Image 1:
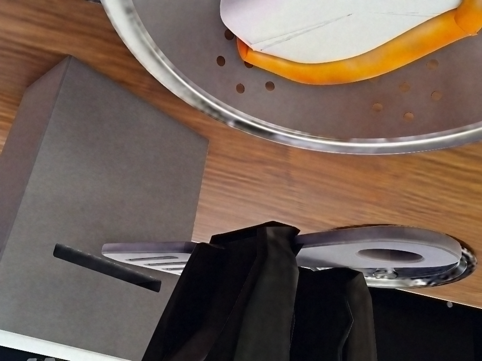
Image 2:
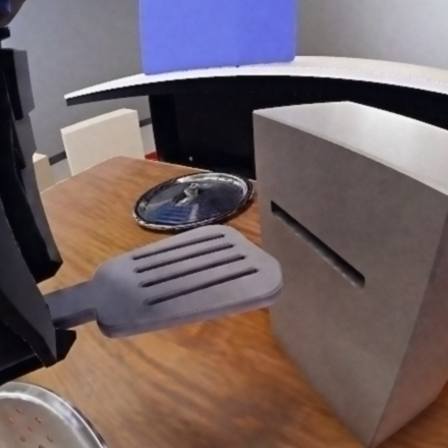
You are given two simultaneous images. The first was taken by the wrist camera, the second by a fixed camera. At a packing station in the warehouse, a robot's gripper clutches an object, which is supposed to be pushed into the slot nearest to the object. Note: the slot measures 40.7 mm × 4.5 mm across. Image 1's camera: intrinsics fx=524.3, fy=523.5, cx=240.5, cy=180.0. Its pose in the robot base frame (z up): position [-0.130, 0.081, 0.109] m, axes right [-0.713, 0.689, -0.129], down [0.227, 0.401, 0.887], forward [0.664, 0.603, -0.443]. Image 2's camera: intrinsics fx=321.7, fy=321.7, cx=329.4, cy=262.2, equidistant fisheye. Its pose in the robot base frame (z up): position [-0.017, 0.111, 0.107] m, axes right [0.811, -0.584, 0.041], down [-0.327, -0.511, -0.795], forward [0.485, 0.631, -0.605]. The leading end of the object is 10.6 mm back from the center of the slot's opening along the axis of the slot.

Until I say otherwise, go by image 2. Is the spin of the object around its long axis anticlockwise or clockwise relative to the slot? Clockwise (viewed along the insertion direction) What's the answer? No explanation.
Anticlockwise
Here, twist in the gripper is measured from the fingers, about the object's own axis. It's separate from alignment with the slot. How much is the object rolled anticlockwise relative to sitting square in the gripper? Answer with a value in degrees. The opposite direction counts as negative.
10
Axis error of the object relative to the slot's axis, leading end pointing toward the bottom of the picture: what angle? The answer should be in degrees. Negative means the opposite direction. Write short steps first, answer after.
Leading end at (260, 249)
50 mm back along its center line: (56, 309)
If it were straight, that would be at (66, 323)
The difference has a component of 16.0 px toward the top of the picture
At about 4.69 px/mm, that's 16.0 / 4.69 = 3.4 mm
Its tail end leans asin(3.4 / 50) = 4° that way, so its leading end points toward the bottom of the picture
So: 4
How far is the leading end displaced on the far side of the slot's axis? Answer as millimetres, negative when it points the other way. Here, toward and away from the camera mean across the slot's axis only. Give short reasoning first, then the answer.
Image 2: leading end at (260, 249), slot at (309, 238)
Image 1: leading end at (146, 263), slot at (111, 269)
Let g be the gap along the axis, d the offset away from image 2's camera, and s the offset downward in image 2
s ≈ -1.4 mm
In image 2 it looks 12.1 mm out along the axis: 0.89 g + 0.46 d = 12.1
In image 1 it looks 10.8 mm out along the axis: 0.54 g + 0.83 d - 0.14 s = 10.8
Solving: g = 10.5 mm, d = 5.9 mm
So: 5.9
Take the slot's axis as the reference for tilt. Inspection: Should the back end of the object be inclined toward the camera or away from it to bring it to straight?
The back end should be inclined 4° away from the camera.
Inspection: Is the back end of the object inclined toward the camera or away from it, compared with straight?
The back end is inclined 4° toward the camera.
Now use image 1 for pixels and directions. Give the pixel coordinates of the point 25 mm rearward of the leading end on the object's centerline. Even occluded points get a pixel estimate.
(195, 260)
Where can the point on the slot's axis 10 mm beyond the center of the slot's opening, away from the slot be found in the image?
(129, 265)
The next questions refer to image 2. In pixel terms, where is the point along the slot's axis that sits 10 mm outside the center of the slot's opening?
(272, 251)
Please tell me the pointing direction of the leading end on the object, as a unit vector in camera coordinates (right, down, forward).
[0.79, -0.26, 0.55]
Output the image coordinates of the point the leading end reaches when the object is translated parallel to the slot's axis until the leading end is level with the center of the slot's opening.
(297, 236)
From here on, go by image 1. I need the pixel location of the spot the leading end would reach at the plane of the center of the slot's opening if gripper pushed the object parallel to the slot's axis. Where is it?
(127, 267)
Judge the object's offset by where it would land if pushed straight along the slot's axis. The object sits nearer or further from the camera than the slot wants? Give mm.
Further, 6.0 mm.
